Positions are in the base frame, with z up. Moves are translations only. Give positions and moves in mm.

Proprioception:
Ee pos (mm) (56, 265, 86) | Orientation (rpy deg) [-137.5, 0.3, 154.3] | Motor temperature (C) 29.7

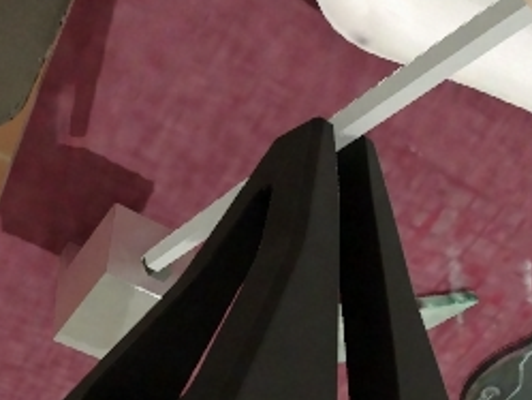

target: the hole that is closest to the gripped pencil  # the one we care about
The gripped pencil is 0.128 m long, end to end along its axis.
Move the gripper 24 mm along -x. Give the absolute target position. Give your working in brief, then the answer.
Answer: Now at (56, 265, 86)
Move by (-24, 0, 0)
x: 56 - 24 = 32
y: 265 + 0 = 265
z: 86 + 0 = 86
Answer: (32, 265, 86)
